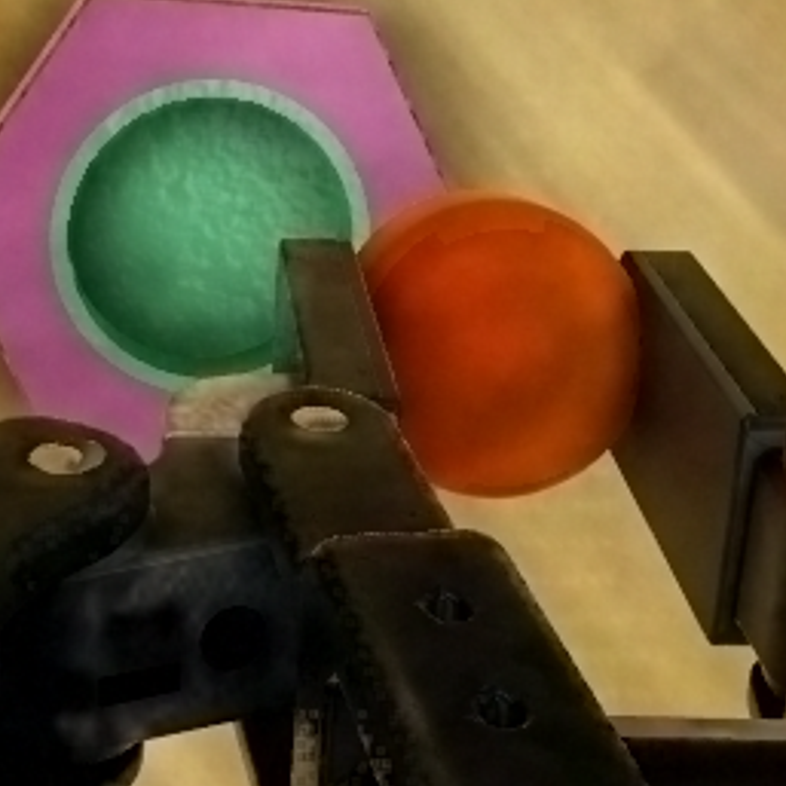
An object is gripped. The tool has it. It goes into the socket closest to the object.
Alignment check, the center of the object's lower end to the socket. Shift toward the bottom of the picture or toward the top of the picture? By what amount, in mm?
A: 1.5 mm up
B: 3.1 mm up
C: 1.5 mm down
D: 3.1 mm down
B

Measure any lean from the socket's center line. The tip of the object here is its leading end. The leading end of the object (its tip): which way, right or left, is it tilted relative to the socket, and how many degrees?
Right, 2°

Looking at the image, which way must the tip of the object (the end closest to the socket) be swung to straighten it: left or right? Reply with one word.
left

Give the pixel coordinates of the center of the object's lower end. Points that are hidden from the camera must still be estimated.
(472, 331)

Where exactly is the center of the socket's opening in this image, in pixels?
(210, 238)

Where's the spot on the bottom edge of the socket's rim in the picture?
(209, 378)

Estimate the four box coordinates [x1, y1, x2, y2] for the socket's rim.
[67, 96, 352, 378]

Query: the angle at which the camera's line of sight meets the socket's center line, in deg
13

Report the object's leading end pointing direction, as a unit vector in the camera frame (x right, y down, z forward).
[-0.02, -0.07, 1.00]

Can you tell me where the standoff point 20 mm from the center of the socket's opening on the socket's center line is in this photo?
(229, 273)

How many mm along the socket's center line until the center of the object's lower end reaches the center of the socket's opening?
Hard to tell from nearly end-on: about 16 to 37 mm. A side view would settle it.

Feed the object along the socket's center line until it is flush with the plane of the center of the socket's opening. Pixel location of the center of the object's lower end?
(399, 261)
